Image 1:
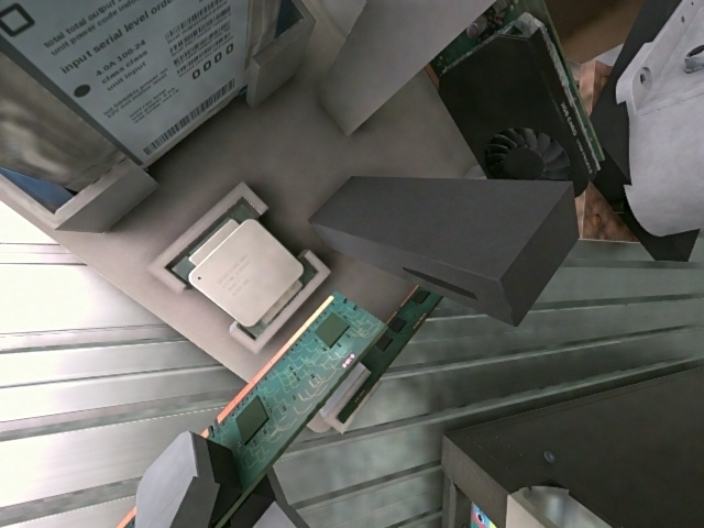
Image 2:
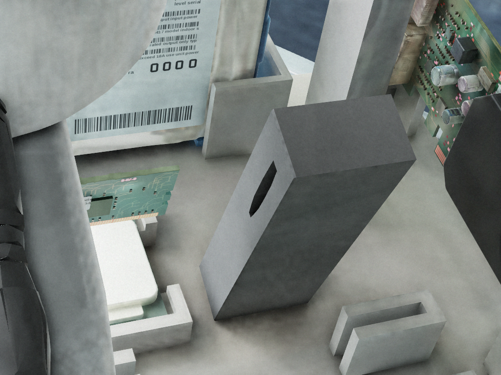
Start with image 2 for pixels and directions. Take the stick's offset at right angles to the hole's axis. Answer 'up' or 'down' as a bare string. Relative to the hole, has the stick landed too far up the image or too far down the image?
up

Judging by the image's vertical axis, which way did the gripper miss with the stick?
Up

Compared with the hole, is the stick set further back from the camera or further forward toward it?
Further back
